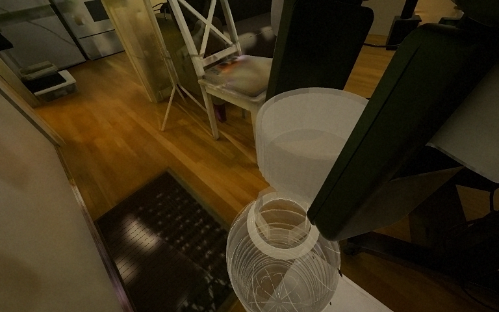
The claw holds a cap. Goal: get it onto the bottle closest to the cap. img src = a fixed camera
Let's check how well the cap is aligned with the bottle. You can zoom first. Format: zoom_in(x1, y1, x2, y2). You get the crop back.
zoom_in(150, 32, 430, 312)
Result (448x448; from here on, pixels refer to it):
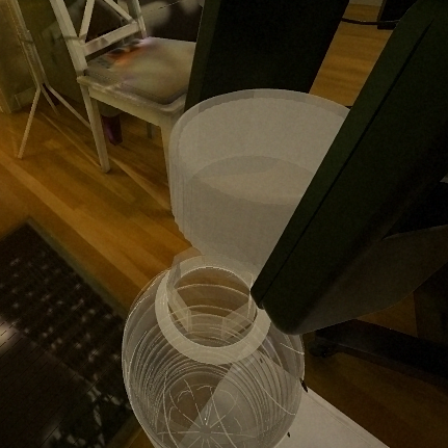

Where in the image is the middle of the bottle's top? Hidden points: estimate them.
(212, 277)

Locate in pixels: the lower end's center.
(257, 201)

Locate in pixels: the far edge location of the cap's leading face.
(260, 150)

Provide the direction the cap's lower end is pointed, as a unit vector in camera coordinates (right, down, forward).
[0.08, 0.72, 0.69]

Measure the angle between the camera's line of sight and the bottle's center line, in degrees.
32°

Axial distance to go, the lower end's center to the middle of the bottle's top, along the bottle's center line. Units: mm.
32.5 mm

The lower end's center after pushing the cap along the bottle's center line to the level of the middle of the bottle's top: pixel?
(240, 298)

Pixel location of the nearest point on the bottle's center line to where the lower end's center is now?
(217, 180)

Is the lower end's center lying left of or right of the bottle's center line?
Right

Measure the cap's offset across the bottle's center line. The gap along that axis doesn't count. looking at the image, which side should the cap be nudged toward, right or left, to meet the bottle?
left

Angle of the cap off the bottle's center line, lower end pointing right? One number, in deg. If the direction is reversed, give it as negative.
0

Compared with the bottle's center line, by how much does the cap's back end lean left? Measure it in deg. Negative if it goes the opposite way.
0

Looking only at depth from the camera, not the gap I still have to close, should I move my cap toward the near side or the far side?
Toward the far side.
